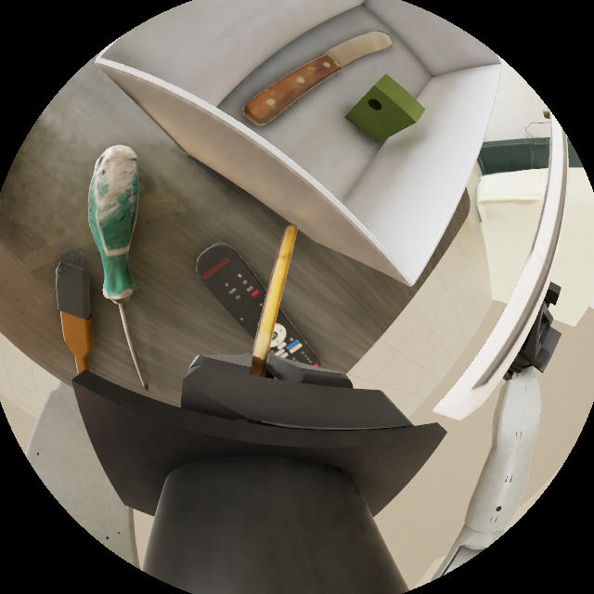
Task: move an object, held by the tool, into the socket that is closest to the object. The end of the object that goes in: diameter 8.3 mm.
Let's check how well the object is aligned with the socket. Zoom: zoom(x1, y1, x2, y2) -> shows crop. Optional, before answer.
zoom(200, 70, 450, 320)
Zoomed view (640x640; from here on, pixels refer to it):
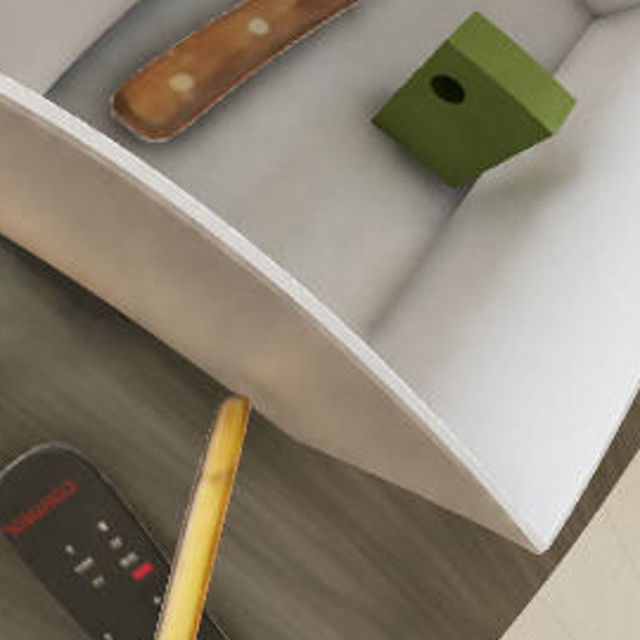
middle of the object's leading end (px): (236, 395)
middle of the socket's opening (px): (447, 89)
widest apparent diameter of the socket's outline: 39 px
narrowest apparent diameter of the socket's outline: 23 px
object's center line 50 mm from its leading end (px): (184, 599)
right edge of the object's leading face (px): (251, 399)
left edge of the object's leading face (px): (222, 391)
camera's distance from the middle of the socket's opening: 18.2 cm
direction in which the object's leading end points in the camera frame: [0.25, -0.96, -0.11]
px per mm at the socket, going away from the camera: 2.1
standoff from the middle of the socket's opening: 112.7 mm
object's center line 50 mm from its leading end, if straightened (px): (126, 569)
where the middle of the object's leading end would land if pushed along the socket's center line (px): (458, 97)
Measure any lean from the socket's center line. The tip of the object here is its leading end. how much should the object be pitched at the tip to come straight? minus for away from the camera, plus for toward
+8°
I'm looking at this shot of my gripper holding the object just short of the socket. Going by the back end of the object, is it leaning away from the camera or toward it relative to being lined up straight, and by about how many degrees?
Toward the camera, 8°
